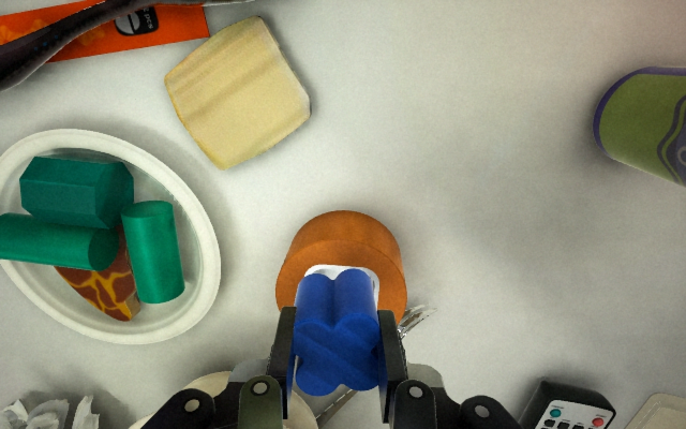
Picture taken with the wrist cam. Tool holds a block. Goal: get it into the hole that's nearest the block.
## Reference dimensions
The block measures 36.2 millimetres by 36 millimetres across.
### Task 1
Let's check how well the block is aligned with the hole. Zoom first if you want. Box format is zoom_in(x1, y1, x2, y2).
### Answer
zoom_in(150, 139, 440, 429)
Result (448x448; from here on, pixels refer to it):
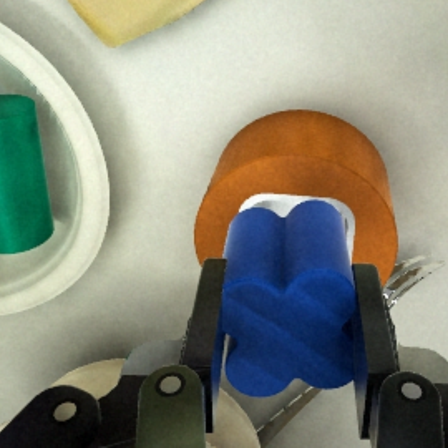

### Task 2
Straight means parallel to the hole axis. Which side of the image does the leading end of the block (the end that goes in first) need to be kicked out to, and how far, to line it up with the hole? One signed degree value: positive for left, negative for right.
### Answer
-3°

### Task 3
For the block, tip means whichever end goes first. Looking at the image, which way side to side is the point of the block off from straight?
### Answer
Left

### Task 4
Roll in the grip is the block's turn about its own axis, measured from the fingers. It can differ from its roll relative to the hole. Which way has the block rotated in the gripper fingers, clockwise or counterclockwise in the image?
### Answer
Counterclockwise

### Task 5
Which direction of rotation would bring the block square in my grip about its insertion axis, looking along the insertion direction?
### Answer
Clockwise

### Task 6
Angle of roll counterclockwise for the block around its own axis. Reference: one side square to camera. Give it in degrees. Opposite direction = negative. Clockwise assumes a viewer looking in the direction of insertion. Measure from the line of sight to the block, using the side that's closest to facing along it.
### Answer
9

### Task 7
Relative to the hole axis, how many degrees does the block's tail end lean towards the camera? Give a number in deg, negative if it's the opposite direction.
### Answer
6

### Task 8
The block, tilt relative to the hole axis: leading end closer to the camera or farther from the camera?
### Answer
farther

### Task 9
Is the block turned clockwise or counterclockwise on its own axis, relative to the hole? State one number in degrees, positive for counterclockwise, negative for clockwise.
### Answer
11

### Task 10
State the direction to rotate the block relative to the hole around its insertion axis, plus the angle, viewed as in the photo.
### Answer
clockwise, 11°

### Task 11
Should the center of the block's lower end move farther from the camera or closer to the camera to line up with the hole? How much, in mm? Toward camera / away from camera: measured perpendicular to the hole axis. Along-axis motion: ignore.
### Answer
farther, 16.1 mm

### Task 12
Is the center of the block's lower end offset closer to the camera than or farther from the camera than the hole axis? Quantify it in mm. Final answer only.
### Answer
closer, 16.1 mm

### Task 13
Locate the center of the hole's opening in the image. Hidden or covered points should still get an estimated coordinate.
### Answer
(294, 246)

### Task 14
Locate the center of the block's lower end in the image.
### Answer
(289, 254)

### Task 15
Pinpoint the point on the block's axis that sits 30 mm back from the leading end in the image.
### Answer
(289, 313)

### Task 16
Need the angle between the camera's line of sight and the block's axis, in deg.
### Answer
31°

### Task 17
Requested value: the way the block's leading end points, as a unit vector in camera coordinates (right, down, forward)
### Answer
[-0.01, -0.30, 0.95]

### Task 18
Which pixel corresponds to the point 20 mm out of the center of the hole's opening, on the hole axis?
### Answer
(290, 281)

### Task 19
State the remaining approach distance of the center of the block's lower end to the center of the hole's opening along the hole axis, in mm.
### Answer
27.3 mm

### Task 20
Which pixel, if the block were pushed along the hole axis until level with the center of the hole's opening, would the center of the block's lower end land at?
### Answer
(295, 208)

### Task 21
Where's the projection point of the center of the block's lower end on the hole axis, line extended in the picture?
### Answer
(289, 295)
